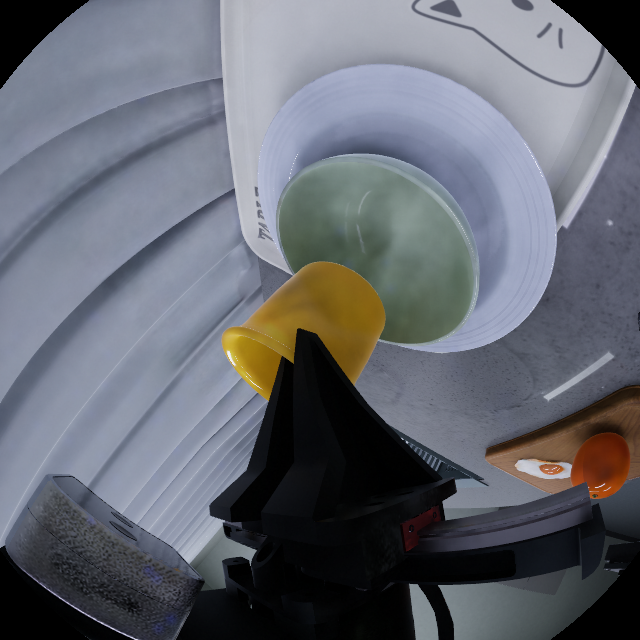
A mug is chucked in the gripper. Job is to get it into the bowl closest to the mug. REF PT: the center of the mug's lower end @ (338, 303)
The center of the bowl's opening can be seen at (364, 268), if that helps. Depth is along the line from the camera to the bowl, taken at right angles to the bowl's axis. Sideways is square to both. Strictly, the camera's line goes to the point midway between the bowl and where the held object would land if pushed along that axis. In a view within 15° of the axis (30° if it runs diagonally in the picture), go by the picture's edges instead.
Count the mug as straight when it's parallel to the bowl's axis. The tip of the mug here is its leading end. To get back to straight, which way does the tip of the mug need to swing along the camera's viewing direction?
Toward the camera

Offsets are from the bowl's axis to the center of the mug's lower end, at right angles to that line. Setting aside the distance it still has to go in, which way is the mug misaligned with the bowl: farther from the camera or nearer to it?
Farther

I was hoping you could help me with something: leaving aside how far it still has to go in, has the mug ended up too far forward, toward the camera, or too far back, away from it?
back
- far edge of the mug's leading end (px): (321, 325)
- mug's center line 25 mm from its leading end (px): (319, 328)
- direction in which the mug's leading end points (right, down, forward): [0.51, -0.65, 0.57]
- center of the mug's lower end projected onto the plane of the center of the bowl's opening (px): (347, 293)
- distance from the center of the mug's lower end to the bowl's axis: 3.0 cm
